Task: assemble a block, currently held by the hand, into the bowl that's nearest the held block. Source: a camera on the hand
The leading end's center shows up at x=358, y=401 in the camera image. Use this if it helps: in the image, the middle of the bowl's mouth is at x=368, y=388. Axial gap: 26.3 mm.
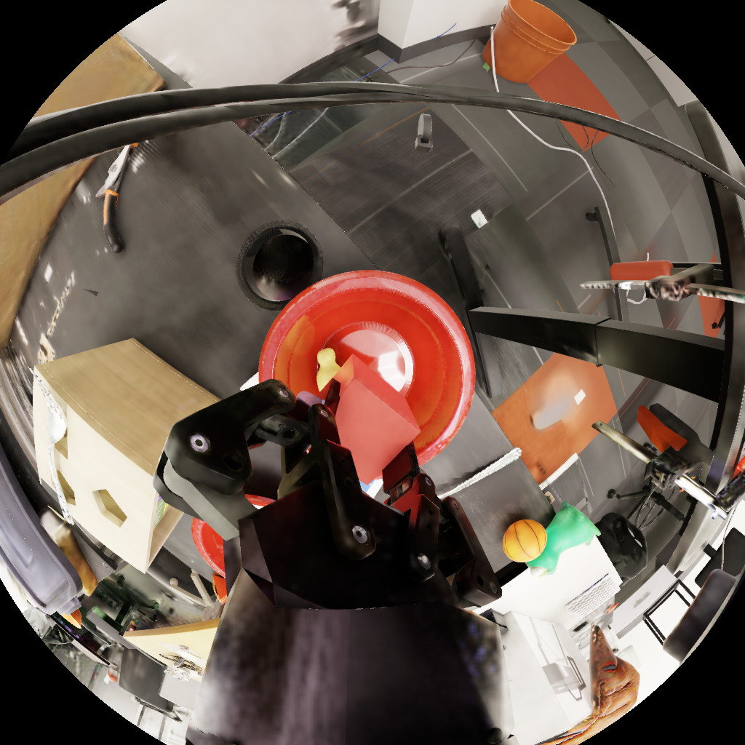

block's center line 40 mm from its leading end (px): x=359, y=430
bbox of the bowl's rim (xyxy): [274, 290, 459, 469]
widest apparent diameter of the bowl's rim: 186 px
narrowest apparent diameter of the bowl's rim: 178 px
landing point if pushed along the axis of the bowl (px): x=357, y=389
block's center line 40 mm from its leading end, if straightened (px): x=359, y=425

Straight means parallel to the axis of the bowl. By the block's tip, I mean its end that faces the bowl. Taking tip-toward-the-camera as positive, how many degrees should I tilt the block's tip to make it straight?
-4 degrees

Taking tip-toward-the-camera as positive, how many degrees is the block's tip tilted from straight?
4 degrees
